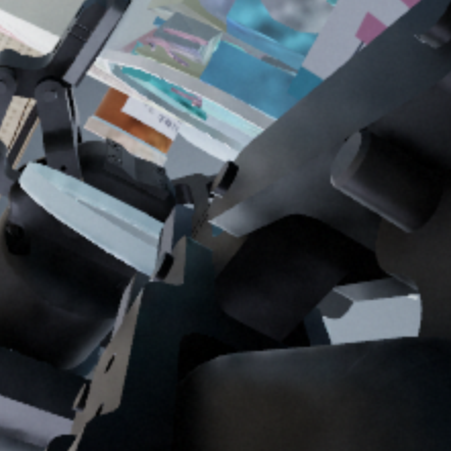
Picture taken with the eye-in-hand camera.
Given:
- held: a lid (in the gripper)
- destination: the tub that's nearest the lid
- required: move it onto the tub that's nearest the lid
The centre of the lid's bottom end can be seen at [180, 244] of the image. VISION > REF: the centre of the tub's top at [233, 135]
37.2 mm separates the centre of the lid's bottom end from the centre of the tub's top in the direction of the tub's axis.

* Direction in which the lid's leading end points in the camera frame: [0.48, -0.87, -0.04]
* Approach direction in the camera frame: [0.48, -0.88, -0.05]
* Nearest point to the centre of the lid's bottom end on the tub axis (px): [177, 238]
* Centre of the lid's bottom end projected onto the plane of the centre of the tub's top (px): [240, 135]

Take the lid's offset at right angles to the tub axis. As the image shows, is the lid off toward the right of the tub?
Yes

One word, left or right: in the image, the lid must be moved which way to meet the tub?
left

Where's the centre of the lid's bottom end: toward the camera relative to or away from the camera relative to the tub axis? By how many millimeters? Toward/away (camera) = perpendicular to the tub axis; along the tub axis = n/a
Can't tell exactly from this view: somewhere between 23 mm toward and 2 mm away. I'd look again from closer, or from another side.
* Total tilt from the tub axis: 1 degree
